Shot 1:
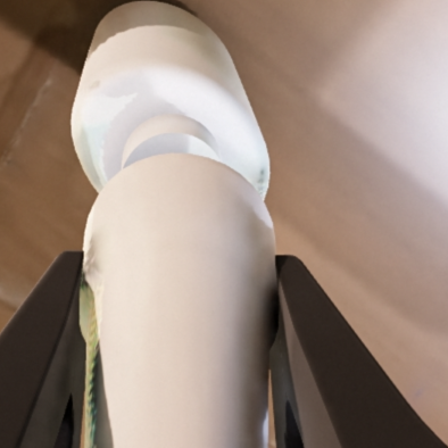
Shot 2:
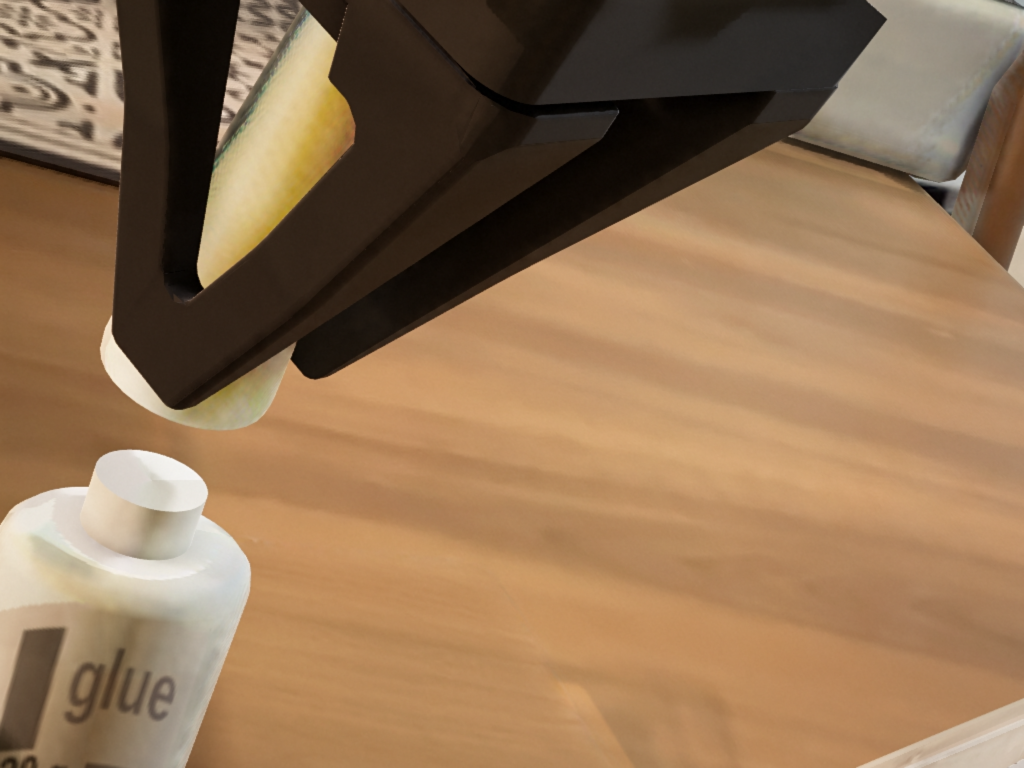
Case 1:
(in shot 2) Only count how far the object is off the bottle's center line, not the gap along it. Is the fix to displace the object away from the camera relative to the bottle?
No
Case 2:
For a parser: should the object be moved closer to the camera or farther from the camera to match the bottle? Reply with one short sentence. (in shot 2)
It should be moved closer to the camera.
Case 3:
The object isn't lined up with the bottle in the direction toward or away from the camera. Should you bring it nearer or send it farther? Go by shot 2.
Nearer
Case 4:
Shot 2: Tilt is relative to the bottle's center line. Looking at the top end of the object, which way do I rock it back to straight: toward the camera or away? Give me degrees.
Away from the camera, 8.8°
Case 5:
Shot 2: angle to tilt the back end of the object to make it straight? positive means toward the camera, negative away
-8.8°
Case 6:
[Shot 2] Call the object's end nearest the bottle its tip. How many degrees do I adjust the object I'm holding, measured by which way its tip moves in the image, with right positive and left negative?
5.4°
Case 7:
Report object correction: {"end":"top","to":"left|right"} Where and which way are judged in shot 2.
{"end":"top","to":"left"}
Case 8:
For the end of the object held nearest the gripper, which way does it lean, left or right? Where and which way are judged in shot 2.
right
